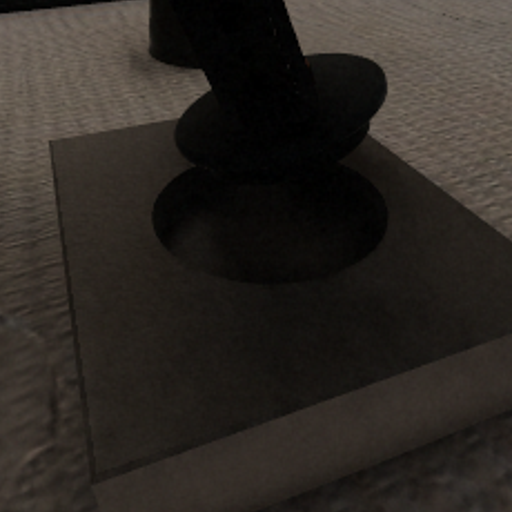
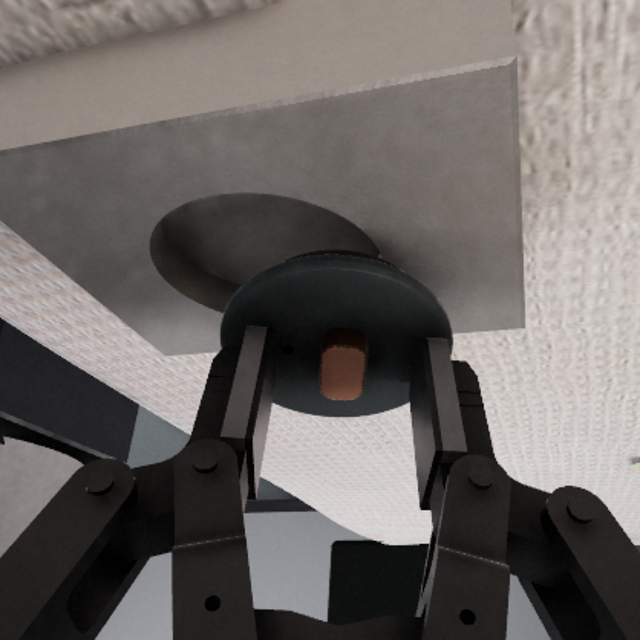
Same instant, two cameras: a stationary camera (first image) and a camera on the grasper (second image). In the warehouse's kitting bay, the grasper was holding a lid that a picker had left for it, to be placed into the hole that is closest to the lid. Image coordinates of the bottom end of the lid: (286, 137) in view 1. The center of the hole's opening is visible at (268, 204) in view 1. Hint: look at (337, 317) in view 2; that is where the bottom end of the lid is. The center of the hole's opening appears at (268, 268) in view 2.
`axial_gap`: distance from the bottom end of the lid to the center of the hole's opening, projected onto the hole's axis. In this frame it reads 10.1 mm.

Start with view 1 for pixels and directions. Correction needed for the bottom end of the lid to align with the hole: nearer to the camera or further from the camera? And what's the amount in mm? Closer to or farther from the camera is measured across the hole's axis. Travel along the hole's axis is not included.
20.4 mm nearer
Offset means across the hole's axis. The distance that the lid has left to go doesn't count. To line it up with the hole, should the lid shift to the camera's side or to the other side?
the camera's side
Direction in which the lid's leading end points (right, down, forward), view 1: [0.30, 0.79, 0.53]
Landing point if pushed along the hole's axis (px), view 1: (285, 167)
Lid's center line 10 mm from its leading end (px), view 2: (336, 344)
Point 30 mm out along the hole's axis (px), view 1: (268, 100)
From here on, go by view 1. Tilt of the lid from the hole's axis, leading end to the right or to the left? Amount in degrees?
16° right
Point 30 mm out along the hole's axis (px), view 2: (255, 369)
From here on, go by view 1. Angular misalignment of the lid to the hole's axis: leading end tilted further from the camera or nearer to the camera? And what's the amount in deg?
2° further
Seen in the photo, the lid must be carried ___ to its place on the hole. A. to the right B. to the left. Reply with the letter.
B
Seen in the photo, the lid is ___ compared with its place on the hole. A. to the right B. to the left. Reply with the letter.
A
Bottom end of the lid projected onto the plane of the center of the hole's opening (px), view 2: (339, 286)
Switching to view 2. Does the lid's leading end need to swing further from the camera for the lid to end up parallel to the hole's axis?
No
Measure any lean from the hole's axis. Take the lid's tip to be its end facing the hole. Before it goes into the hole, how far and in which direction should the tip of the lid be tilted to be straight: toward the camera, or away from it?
16° toward the camera
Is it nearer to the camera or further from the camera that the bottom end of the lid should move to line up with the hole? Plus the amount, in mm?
5.6 mm nearer
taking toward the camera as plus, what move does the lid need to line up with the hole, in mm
+5.6 mm
